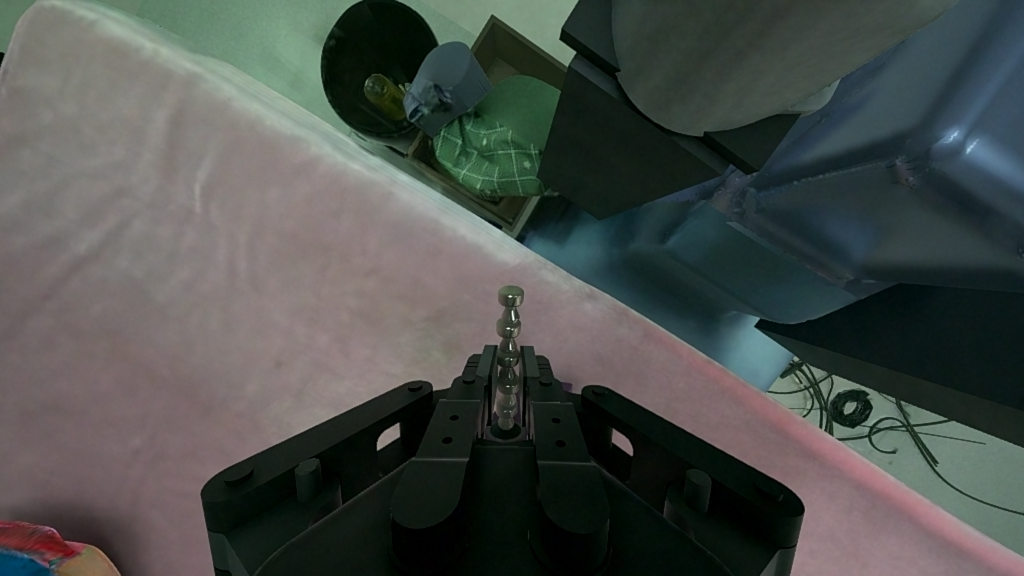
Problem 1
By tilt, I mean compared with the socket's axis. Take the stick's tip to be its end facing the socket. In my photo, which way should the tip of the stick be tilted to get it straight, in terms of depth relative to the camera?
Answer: Toward the camera

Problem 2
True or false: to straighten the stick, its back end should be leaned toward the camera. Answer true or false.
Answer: false

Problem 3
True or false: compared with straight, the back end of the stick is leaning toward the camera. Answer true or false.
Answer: true
